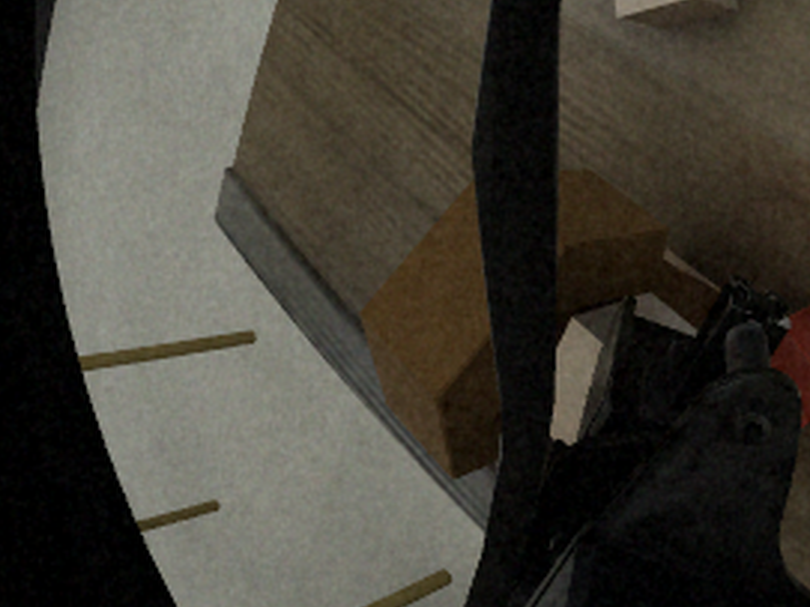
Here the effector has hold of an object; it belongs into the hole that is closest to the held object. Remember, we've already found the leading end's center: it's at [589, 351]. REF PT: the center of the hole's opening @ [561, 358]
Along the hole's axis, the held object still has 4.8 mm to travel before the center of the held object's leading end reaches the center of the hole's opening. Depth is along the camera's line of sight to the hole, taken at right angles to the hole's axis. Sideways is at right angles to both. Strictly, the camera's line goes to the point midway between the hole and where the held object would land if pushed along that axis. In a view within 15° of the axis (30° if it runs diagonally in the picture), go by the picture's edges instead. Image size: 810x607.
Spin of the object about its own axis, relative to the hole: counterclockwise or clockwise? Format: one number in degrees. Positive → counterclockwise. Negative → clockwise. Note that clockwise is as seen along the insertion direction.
+3
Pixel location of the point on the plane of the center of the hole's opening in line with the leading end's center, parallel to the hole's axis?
[574, 338]
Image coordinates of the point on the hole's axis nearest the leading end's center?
[575, 371]
